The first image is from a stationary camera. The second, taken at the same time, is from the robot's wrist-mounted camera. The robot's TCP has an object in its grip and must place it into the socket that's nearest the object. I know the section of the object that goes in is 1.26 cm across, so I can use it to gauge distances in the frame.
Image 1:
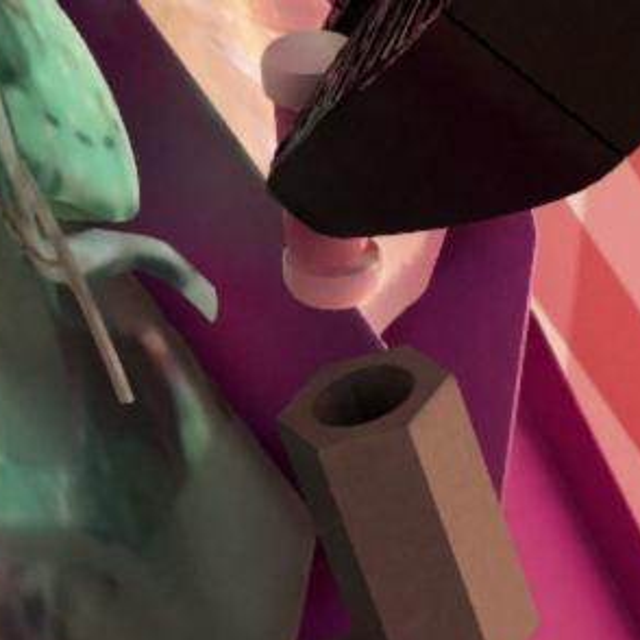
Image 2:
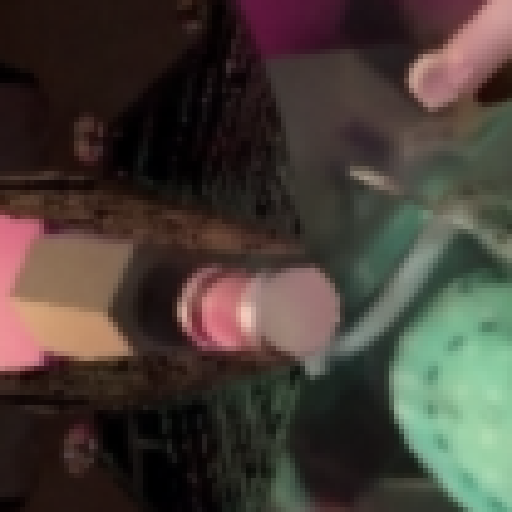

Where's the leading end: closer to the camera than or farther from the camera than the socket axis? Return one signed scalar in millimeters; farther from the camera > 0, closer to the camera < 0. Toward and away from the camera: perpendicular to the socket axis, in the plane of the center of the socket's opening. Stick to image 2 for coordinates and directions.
-2
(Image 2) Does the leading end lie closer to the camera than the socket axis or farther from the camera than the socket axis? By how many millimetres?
Closer, 2 mm
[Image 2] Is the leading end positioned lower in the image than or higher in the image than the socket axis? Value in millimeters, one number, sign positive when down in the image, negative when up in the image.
0
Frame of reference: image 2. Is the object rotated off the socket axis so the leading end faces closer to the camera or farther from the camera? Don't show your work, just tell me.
Farther
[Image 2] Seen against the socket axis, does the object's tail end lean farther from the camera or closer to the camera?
Closer
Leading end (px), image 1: [335, 285]
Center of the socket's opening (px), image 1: [363, 395]
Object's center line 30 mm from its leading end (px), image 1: [325, 77]
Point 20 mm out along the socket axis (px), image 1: [315, 266]
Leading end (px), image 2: [217, 307]
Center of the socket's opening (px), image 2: [172, 304]
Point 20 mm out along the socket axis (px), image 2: [236, 312]
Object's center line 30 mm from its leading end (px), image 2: [276, 320]
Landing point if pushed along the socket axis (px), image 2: [163, 300]
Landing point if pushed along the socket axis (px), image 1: [375, 395]
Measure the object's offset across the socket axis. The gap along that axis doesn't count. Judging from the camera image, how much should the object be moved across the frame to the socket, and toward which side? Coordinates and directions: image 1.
1 mm toward the left
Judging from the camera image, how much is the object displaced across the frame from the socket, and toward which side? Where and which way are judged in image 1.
1 mm toward the right
